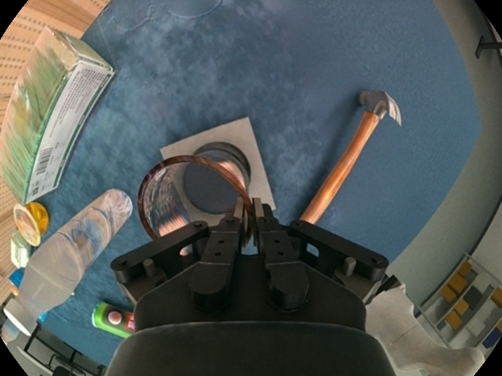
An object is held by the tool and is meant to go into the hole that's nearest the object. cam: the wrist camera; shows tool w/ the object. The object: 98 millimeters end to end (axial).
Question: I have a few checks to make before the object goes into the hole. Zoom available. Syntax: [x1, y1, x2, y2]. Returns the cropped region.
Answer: [150, 120, 310, 280]
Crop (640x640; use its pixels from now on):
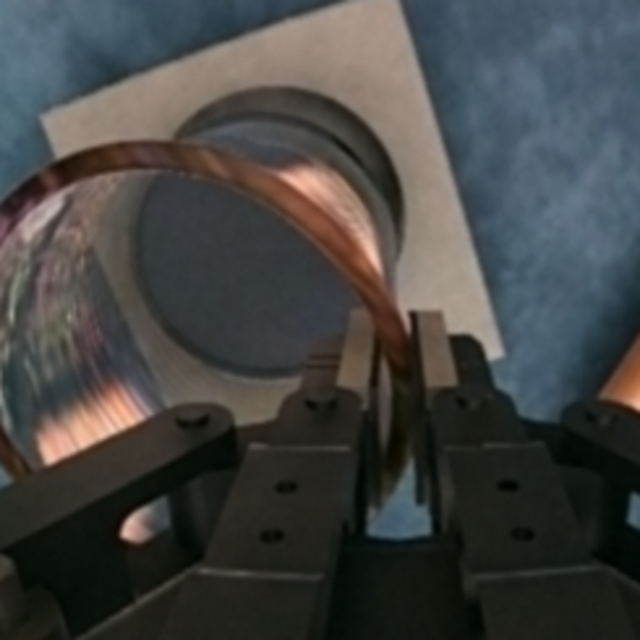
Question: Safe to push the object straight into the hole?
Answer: No. Tilt the object's rear end 8° to the right, pivoting on its leading end. Move the object 3 mm to the right and 5 mm toward the viewer. Then guide it straight in.
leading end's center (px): [260, 249]
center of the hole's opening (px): [275, 220]
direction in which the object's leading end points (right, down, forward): [0.02, -0.29, 0.96]
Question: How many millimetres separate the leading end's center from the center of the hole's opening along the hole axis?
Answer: Hard to tell at this size: roughly 5 to 31 mm. A closer look would settle it.
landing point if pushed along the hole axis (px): [263, 234]
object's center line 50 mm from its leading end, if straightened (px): [248, 314]
